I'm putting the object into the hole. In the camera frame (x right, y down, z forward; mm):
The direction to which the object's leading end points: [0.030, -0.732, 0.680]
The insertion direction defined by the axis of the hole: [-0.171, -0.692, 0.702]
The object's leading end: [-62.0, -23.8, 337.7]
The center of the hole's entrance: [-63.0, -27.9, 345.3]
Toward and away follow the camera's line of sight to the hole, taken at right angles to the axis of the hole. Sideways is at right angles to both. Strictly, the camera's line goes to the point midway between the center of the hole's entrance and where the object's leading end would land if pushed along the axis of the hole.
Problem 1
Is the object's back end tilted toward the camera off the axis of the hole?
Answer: No
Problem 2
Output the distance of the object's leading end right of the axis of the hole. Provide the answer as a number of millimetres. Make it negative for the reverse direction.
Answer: -1
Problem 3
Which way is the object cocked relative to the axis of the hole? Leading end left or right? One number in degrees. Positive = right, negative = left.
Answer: 11
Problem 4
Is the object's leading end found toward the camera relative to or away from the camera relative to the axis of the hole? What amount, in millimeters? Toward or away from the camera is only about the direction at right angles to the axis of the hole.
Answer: Toward, 2 mm
